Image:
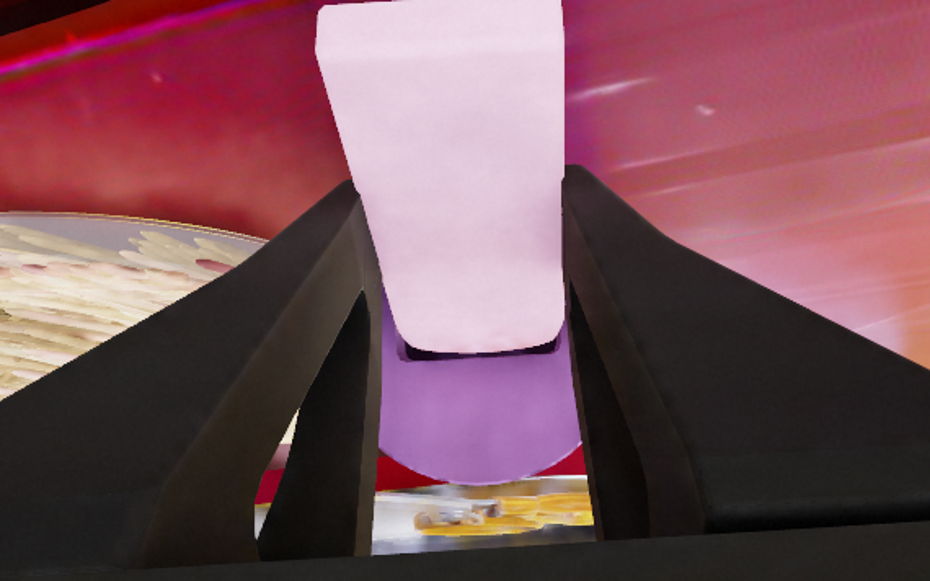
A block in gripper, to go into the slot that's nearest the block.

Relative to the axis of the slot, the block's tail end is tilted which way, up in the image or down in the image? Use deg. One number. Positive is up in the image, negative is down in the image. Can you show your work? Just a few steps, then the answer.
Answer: Leading end at (483, 335)
50 mm back along its center line: (453, 126)
If it were straight, that would be at (474, 330)
The difference has a component of 208.9 px up in the image
At about 9.53 px/mm, that's 208.9 / 9.53 = 21.9 mm
Its tail end leans asin(21.9 / 50) = 26° that way, so its leading end points down in the image
Answer: 26

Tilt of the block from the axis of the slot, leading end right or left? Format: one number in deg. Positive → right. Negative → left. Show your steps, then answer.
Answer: Leading end at (483, 335)
50 mm back along its center line: (453, 126)
If it were straight, that would be at (474, 330)
The difference has a component of 23.5 px left
At about 9.58 px/mm, that's 23.5 / 9.58 = 2.5 mm
Its tail end leans asin(2.5 / 50) = 3° that way, so its leading end points right
Answer: 3

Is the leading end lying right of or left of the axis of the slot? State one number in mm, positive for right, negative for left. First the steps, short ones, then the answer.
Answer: Leading end at (483, 335), slot at (477, 332)
Gap along the axis ≈ 1.3 mm
Pushed straight in, it lands at (483, 335)
Its miss has a component of 5.9 px right
Scale that way ≈ 6.74 px/mm
Offset = 5.9 / 6.74 = 0.9 mm
Answer: 0.9

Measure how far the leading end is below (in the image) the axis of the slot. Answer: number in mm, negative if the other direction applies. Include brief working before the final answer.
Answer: Leading end at (483, 335), slot at (477, 332)
Gap along the axis ≈ 1.3 mm
Pushed straight in, it lands at (483, 335)
Its miss has a component of 2.9 px down in the image
Scale that way ≈ 6.76 px/mm
Offset = 2.9 / 6.76 = 0.4 mm
Answer: 0.4

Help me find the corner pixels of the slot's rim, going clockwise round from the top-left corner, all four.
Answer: (394, 311), (558, 301), (561, 353), (397, 363)

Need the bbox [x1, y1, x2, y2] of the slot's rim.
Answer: [394, 301, 561, 363]

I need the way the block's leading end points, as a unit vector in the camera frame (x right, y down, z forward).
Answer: [0.06, 0.51, 0.86]

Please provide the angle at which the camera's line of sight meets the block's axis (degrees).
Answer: 27°
